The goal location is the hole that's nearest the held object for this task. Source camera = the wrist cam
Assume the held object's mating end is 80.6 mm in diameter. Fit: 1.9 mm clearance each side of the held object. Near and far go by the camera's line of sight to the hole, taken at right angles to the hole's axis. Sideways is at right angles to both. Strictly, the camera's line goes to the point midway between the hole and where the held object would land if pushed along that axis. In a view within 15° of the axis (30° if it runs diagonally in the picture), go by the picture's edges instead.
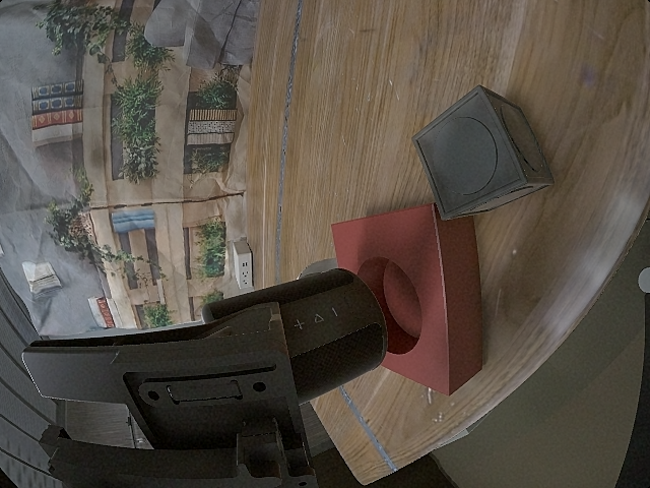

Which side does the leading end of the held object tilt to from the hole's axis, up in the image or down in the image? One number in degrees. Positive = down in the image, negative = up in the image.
-2
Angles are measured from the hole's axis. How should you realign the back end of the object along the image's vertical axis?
Tilt it up
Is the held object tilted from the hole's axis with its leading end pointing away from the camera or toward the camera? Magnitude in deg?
away, 2°
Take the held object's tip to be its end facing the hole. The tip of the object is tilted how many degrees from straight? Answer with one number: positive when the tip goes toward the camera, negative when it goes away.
-2°
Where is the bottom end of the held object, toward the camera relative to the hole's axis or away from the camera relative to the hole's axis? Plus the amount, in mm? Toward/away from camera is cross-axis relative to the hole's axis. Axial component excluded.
toward, 4.1 mm
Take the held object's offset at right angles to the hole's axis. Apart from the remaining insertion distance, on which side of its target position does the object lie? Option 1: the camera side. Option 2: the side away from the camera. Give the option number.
1
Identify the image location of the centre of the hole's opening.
(384,306)
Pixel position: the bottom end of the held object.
(353,319)
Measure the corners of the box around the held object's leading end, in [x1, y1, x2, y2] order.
[325, 268, 389, 366]
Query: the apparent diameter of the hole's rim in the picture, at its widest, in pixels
102 px
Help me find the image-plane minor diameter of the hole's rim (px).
61 px
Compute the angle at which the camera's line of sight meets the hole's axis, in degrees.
54°
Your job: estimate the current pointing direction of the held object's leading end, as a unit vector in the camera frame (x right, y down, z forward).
[0.85, -0.19, 0.50]
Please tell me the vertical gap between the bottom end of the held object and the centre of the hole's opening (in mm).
33.6 mm
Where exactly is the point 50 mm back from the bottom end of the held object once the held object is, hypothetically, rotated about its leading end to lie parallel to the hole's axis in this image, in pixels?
(291,340)
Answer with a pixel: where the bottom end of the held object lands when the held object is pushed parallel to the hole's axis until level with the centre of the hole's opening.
(387,306)
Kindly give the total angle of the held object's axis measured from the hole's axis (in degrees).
3°
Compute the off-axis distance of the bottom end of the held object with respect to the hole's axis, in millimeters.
4.1 mm
